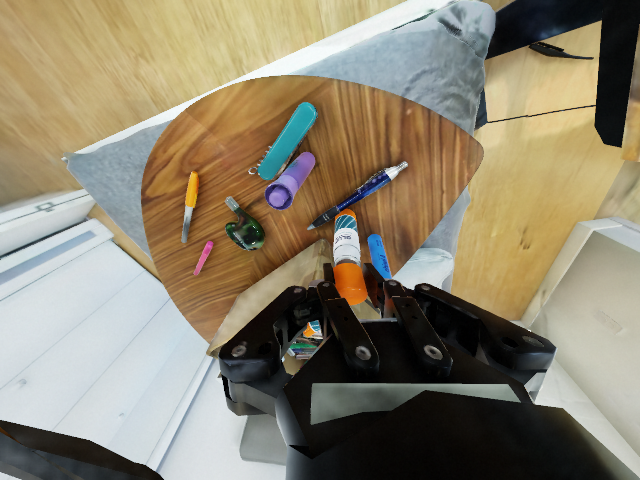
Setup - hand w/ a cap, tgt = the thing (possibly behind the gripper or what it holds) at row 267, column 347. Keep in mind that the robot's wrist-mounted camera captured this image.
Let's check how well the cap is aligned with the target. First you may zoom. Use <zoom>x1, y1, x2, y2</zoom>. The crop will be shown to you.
<zoom>310, 230, 410, 330</zoom>
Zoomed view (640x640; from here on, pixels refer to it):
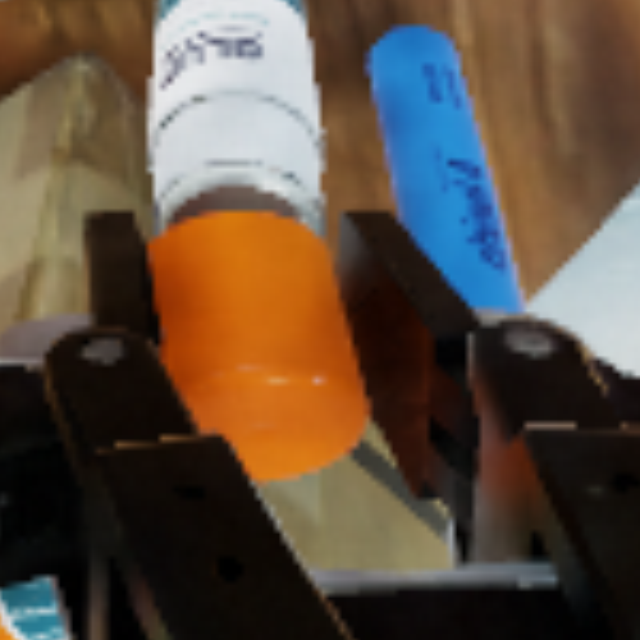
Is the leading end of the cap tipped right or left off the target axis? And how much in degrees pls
left, 7°
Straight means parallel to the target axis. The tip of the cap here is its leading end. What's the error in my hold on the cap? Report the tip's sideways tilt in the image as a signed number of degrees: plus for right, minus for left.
-7°
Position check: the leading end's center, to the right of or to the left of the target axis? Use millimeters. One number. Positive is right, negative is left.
-1.3
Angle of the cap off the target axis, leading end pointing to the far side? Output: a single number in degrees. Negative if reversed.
-10
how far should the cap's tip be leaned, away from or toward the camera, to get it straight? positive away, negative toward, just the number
+10°
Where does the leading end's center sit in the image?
(230, 271)
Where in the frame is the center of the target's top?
(239, 240)
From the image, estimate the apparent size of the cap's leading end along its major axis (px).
197 px
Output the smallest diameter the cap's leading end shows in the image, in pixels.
116 px
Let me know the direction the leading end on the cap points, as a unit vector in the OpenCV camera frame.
[-0.03, -0.68, 0.73]
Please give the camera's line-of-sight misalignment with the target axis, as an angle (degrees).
42°
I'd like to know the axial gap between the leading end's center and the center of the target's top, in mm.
4.3 mm
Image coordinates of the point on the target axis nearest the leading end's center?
(240, 261)
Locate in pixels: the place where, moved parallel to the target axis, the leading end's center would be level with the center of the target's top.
(230, 250)
